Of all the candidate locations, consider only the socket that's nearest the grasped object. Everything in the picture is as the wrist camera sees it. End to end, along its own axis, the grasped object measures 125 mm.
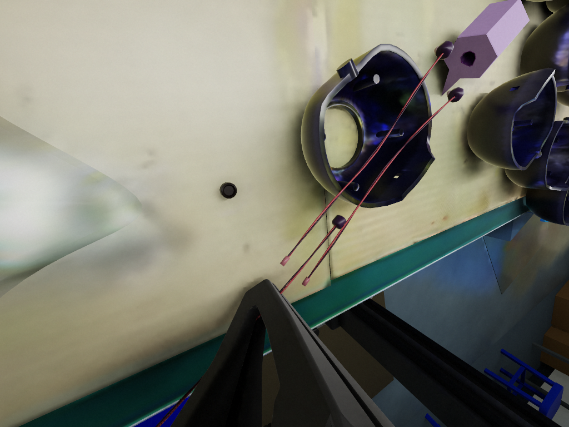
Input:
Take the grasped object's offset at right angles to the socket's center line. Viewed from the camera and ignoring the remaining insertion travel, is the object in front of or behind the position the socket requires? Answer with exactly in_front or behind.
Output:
behind
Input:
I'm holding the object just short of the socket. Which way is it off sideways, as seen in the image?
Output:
Right.
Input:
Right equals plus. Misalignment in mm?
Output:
7.4 mm
